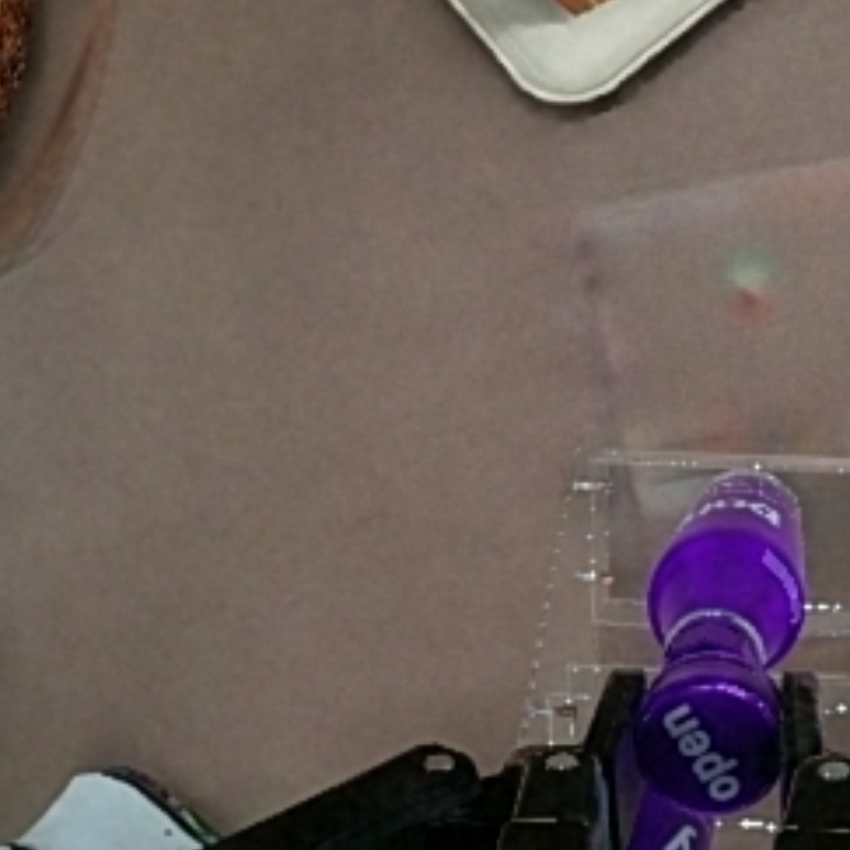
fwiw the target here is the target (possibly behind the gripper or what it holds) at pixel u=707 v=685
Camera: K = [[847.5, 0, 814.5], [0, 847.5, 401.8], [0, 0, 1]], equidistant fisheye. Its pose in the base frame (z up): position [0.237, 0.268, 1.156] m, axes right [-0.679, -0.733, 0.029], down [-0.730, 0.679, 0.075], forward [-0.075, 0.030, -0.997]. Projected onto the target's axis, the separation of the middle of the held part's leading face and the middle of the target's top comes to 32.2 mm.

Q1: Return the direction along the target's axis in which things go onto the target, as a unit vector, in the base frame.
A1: [0.00, 0.00, -1.00]

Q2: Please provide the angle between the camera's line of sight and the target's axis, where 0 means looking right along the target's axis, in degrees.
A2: 24.1°

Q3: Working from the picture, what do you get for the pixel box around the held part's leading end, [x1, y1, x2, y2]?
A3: [642, 651, 788, 786]

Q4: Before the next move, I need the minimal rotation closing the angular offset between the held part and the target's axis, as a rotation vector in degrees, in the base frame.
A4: [-5, -5, 0]

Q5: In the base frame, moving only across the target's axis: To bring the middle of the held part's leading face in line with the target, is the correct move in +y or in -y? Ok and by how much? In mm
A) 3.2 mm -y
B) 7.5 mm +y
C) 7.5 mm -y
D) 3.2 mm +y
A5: B

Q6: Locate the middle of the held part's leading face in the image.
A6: [714, 721]

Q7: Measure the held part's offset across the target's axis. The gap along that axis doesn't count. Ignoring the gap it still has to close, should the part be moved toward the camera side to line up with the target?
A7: No

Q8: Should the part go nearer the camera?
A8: No

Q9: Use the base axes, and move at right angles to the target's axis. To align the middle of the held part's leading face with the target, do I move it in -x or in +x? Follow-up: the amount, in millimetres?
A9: -x, 1.3 mm

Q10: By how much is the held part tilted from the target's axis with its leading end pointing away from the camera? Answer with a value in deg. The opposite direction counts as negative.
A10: 7.0

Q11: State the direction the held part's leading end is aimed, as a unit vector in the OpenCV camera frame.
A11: [-0.04, 0.05, 1.00]

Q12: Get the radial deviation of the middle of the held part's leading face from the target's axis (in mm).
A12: 7.7 mm
